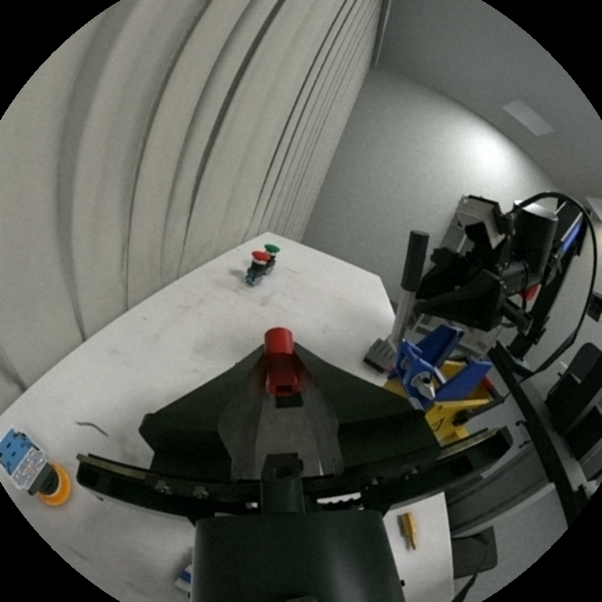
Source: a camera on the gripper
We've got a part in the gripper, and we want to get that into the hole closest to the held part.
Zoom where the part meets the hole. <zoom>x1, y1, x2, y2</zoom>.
<zoom>220, 320, 320, 420</zoom>
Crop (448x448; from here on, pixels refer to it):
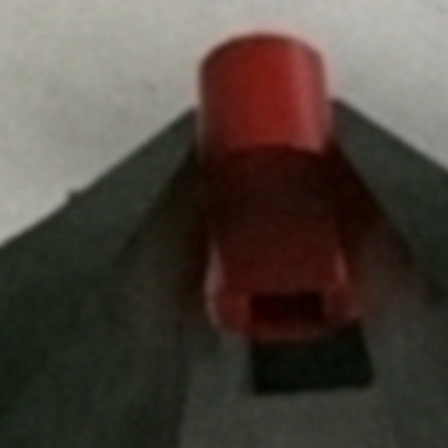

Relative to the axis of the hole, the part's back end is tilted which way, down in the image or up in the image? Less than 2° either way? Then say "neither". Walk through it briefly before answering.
Leading end at [285, 295]
50 mm back along its center line: [265, 127]
If it were straight, that would be at [218, 214]
The difference has a component of 89.9 px up in the image
At about 7.93 px/mm, that's 89.9 / 7.93 = 11.3 mm
Its back end leans asin(11.3 / 50) = 13° that way, so its leading end points down in the image
Answer: Up

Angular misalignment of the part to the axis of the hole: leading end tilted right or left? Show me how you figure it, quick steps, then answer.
Leading end at [285, 295]
50 mm back along its center line: [265, 127]
If it were straight, that would be at [218, 214]
The difference has a component of 40.7 px right
At about 8.28 px/mm, that's 40.7 / 8.28 = 4.9 mm
Its back end leans asin(4.9 / 50) = 6° that way, so its leading end points left
Answer: Left

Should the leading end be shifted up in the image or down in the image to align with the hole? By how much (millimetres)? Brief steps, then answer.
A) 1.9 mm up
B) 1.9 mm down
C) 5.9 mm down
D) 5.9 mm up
Leading end at [285, 295], hole at [294, 337]
Gap along the axis ≈ 5.4 mm
Pushed straight in, it lands at [290, 302]
Its miss has a component of 35.0 px up in the image
Scale that way ≈ 5.89 px/mm
Offset = 35.0 / 5.89 = 5.9 mm
Answer: C
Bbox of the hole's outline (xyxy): [216, 274, 376, 398]
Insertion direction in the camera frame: [0.09, 0.52, 0.85]
